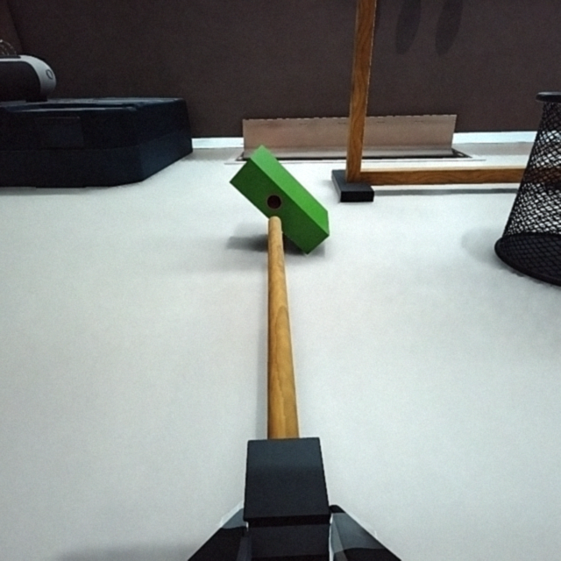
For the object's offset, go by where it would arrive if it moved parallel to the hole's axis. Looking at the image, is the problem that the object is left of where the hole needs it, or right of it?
It's right of it.
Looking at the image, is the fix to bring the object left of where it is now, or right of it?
The fix is to bring it left.
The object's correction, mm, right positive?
-4 mm
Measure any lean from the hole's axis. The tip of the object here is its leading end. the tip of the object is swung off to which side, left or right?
left
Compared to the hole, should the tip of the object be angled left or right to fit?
Right.
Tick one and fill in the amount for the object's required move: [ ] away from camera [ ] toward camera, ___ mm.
Toward camera, 5 mm
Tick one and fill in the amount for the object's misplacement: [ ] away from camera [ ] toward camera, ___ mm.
Away from camera, 5 mm
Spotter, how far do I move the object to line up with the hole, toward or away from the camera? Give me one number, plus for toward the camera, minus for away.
+5 mm
